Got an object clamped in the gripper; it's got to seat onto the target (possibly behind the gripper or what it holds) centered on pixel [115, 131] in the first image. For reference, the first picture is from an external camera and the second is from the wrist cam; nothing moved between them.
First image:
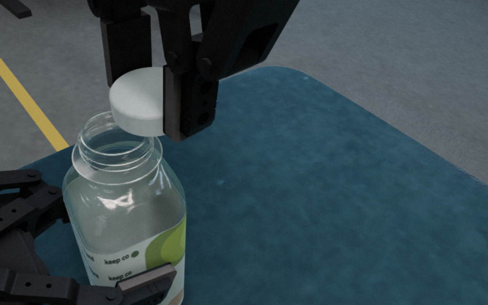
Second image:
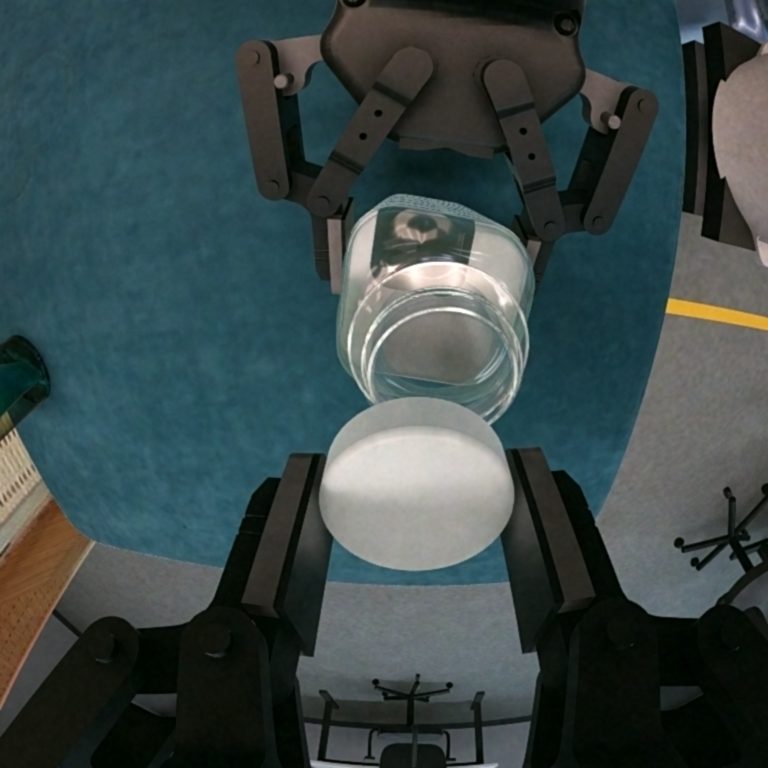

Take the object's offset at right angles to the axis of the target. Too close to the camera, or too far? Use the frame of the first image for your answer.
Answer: Too far.

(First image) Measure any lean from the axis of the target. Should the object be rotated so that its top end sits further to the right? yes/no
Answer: yes

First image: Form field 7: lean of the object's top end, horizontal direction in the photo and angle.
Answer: Left, 3.6°

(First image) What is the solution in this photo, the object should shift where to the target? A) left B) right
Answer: A

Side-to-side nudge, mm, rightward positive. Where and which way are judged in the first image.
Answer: -19 mm
